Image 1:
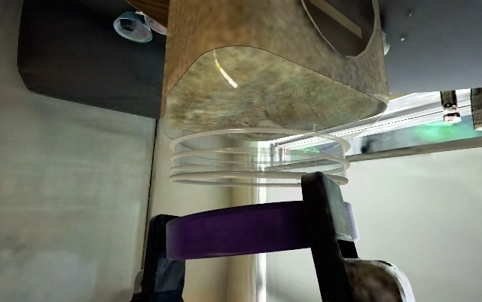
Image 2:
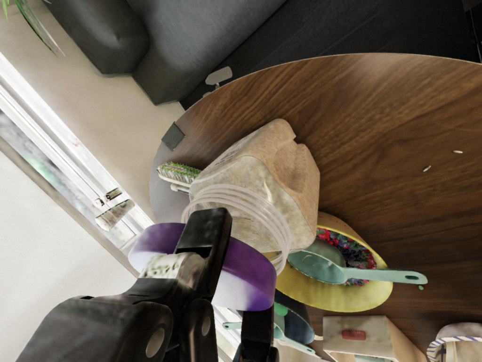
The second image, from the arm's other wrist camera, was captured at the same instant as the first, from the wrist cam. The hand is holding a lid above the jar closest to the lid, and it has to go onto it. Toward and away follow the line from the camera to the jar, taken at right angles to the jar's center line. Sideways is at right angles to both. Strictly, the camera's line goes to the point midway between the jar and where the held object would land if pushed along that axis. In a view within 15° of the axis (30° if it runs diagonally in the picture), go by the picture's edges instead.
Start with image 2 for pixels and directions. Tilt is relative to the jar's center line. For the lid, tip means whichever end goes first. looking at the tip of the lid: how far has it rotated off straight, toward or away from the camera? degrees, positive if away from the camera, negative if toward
-7°
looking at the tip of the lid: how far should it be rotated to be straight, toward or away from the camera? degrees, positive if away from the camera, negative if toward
+7°
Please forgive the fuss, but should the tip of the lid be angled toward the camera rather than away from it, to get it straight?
No
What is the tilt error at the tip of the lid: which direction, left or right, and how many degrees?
Left, 12°
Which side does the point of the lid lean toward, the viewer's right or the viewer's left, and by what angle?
The viewer's left, 12°
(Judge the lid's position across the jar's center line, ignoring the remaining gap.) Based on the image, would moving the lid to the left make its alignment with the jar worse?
Yes
